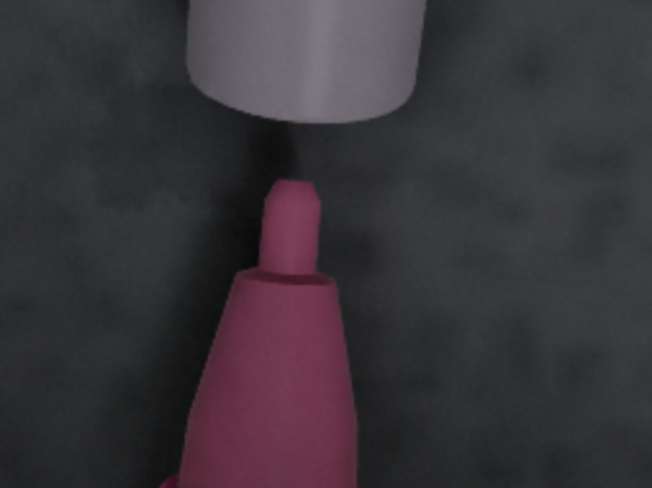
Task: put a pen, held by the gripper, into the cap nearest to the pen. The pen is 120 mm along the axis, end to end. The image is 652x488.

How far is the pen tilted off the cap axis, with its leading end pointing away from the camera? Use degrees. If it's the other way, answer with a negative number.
23

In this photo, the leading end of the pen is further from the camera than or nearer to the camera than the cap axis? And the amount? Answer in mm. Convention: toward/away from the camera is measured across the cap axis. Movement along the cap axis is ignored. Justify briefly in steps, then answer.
Leading end at (294, 180), cap at (300, 76)
Gap along the axis ≈ 7.2 mm
Pushed straight in, it lands at (303, 88)
Its miss has a component of 11.8 px nearer to the camera
Scale that way ≈ 5.43 px/mm
Offset = 11.8 / 5.43 = 2.2 mm
Final answer: nearer, 2.2 mm

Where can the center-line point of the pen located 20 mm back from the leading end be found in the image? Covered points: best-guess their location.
(270, 455)

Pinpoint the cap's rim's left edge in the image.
(199, 66)

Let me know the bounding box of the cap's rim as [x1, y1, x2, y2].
[199, 39, 401, 118]

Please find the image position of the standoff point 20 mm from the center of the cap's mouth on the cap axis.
(278, 314)

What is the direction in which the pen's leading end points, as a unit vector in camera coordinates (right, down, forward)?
[0.09, -1.00, -0.03]

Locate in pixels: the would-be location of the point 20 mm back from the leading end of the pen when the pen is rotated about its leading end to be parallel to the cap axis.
(273, 407)

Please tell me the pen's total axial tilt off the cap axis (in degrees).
23°
